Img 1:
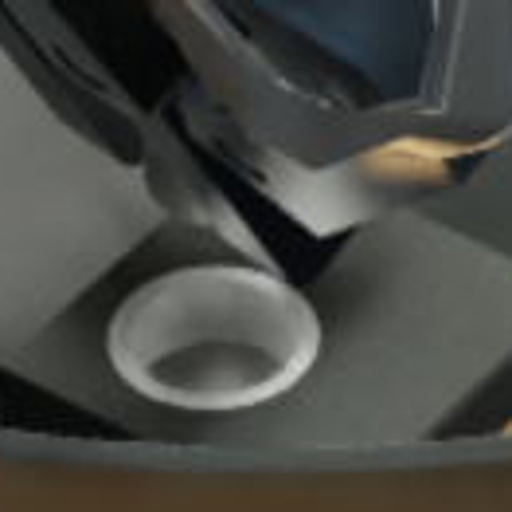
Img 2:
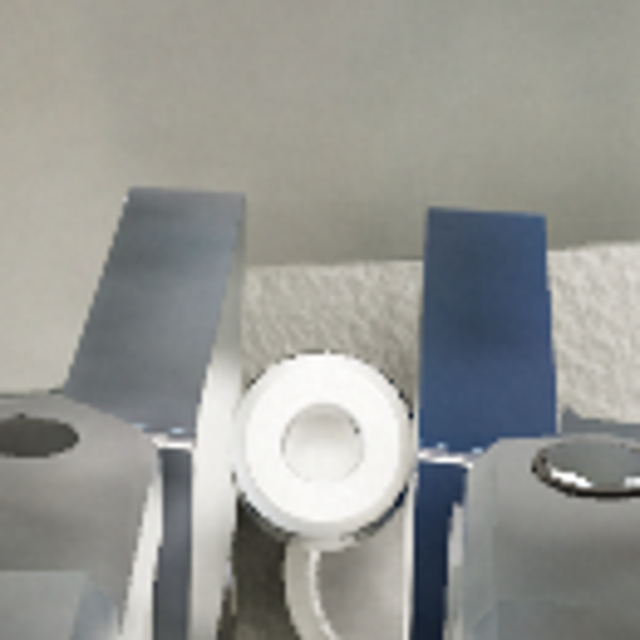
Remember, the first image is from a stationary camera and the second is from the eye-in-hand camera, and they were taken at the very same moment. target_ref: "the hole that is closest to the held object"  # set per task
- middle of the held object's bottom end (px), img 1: (218,177)
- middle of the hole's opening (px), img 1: (213,336)
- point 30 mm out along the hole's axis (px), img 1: (197,21)
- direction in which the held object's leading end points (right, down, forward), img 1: [-0.10, 0.68, 0.73]
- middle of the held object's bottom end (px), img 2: (322,459)
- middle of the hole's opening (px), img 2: (407,573)
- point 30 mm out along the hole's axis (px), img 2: (380,548)
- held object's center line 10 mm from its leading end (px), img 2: (322,444)
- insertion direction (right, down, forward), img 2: [0.04, 0.16, 0.99]
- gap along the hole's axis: 8.5 mm
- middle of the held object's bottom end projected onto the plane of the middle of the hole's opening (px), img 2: (332,469)
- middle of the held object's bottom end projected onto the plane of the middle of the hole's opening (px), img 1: (223,263)

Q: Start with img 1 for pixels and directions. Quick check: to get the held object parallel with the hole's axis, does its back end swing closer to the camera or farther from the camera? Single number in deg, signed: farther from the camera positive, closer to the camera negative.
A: 3

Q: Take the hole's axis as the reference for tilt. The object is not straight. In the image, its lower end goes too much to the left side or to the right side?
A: left

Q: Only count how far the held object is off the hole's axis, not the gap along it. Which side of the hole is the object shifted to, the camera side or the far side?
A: The far side, 8.0 mm.

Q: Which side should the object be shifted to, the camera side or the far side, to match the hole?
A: The camera side, 8.0 mm.

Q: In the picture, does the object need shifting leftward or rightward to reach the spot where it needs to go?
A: It needs shifting leftward.

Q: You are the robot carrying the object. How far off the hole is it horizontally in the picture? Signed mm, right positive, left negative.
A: +1.0 mm

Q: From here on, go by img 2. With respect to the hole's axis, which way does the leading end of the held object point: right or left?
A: left

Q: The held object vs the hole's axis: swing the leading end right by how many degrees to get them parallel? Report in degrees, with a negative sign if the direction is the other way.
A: 4

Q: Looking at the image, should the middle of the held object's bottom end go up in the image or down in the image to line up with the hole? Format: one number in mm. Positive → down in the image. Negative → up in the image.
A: 6.5

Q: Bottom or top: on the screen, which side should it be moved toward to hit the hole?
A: bottom

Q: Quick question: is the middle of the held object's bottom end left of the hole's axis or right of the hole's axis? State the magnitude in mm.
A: left, 4.8 mm
